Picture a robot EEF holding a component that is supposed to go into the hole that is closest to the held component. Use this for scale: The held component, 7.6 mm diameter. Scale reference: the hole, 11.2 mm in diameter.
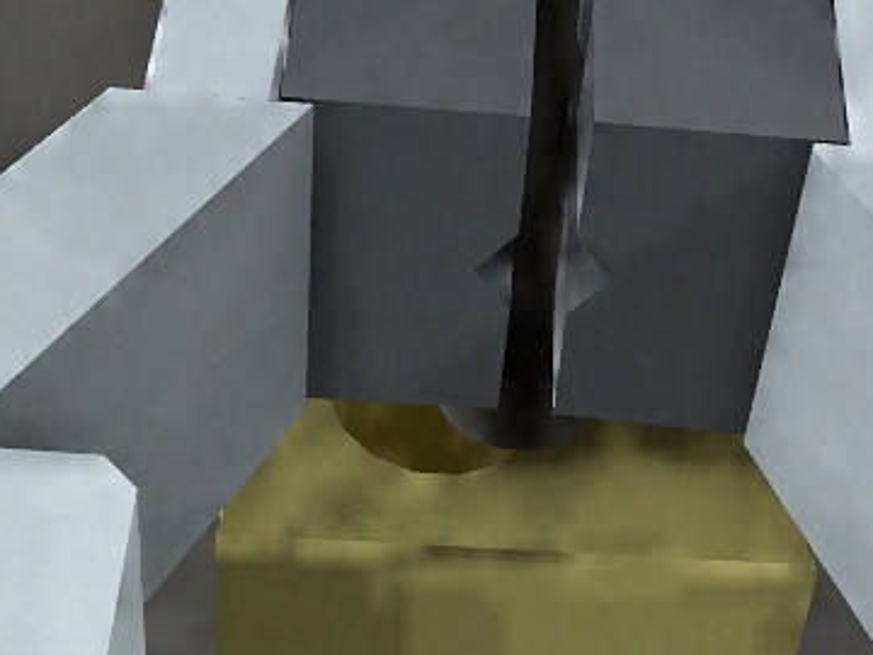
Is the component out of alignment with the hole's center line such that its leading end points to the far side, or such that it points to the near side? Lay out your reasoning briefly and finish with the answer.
If it were straight, the component would be seen about 40° from end-on
It's seen about 49° from end-on
Its back end leans 49 - 40 = 9° to the far side, so its leading end points to the near side
Final answer: Near side
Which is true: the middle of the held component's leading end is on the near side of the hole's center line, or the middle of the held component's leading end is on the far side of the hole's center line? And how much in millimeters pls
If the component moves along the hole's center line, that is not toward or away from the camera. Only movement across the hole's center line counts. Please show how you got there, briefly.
Leading end at (514, 395), hole at (439, 384)
Gap along the axis ≈ 3.6 mm
Pushed straight in, it lands at (508, 443)
Its miss has a component of 51.0 px to the near side
Scale that way ≈ 15.67 px/mm
Offset = 51.0 / 15.67 = 3.3 mm
Final answer: Near side, 3.3 mm
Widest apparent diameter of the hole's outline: 223 px
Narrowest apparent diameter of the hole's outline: 172 px
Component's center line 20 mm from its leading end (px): (551, 50)
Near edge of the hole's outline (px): (428, 474)
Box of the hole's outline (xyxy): [329, 301, 549, 474]
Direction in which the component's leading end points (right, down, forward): [-0.07, 0.88, 0.47]
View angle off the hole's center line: 41 degrees
